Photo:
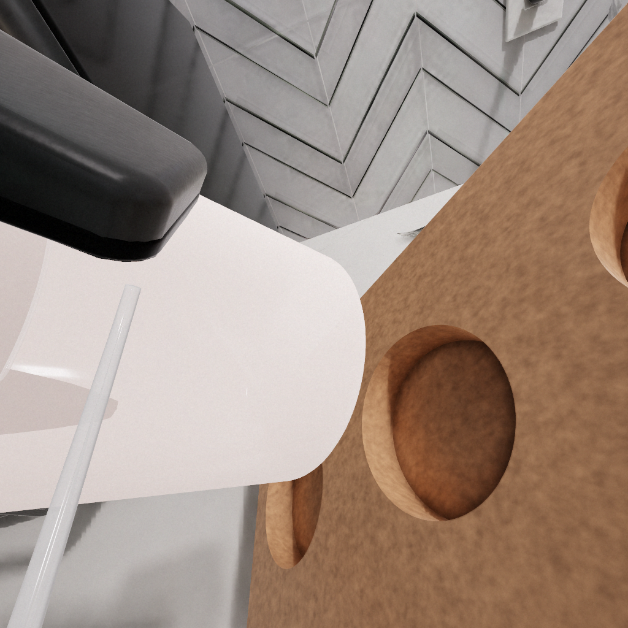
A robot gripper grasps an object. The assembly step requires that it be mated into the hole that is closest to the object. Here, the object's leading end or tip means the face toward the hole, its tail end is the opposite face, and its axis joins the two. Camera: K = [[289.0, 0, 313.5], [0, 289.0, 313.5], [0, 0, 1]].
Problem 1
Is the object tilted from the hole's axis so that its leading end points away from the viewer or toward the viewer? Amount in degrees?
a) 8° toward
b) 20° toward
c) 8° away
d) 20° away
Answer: c

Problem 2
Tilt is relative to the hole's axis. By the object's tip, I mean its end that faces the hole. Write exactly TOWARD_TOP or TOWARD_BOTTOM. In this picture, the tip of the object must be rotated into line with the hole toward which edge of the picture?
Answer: TOWARD_BOTTOM

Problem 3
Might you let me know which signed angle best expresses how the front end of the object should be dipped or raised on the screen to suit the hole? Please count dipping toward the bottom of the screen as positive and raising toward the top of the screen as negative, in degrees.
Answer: +7°

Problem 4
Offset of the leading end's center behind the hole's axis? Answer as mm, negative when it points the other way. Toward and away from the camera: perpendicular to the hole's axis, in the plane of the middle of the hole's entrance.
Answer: 0.1

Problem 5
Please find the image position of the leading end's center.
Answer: (299, 360)

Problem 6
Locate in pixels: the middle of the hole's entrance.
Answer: (419, 410)

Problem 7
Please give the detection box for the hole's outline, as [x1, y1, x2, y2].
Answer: [361, 324, 515, 521]

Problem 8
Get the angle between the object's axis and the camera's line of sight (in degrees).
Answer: 60

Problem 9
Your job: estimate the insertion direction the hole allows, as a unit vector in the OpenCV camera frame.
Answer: [0.86, 0.36, 0.38]

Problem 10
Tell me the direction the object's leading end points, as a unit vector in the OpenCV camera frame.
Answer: [0.82, 0.24, 0.51]

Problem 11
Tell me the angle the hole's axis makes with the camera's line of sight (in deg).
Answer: 44

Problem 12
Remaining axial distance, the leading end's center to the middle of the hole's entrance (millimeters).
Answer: 36.0 mm

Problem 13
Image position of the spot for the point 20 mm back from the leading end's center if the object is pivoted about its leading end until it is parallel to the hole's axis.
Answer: (204, 328)

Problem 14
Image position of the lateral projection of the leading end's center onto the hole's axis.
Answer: (295, 370)
